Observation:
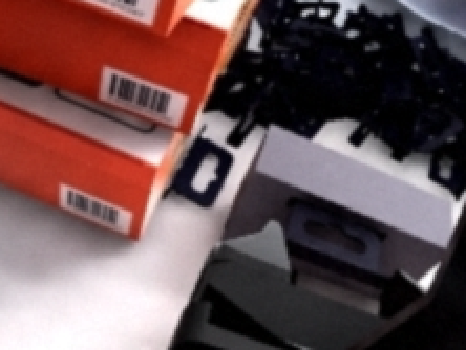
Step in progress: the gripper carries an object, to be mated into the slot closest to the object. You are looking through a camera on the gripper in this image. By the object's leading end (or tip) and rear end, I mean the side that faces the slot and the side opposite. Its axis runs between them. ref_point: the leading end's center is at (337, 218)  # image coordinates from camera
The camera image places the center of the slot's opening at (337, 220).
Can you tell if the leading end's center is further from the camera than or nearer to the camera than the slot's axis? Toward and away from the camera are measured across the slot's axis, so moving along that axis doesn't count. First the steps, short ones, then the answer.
Leading end at (337, 218), slot at (337, 220)
Gap along the axis ≈ 1.0 mm
Pushed straight in, it lands at (338, 216)
Its miss has a component of 3.5 px nearer to the camera
Scale that way ≈ 1.52 px/mm
Offset = 3.5 / 1.52 = 2.3 mm
=> Nearer
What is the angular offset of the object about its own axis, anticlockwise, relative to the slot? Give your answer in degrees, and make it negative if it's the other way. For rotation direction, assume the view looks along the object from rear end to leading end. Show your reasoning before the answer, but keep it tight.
Across its leading end, its midline runs from (297, 202) to (376, 234)
Matched to the slot, that would run from (297, 202) to (376, 234)
So it's rolled about 0°
=> 0
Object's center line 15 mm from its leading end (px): (333, 245)
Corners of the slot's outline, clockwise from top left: (291, 195), (388, 234), (380, 243), (285, 205)
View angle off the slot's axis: 49 degrees
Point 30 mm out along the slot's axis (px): (328, 276)
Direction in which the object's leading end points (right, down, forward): [0.13, -0.75, 0.64]
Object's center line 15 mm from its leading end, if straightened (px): (333, 245)
